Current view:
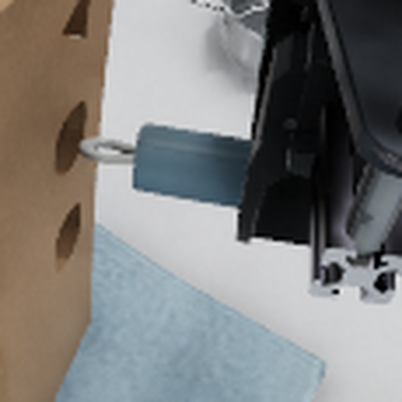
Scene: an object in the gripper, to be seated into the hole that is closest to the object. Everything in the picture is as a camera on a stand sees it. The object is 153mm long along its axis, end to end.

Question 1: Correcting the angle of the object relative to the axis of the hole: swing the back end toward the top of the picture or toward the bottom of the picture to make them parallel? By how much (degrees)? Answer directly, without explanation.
down, 8 degrees
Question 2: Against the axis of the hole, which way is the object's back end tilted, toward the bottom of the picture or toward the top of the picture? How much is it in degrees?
up, 8 degrees
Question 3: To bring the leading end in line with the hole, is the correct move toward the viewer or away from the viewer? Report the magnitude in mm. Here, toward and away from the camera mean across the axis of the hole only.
Unclear from this view: somewhere between 7 mm toward and 3 mm away. A closer look or another angle would help.
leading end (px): [79, 144]
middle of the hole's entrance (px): [70, 141]
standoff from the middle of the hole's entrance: 2 mm
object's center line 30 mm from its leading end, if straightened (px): [213, 189]
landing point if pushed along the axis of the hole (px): [70, 141]
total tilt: 9 degrees
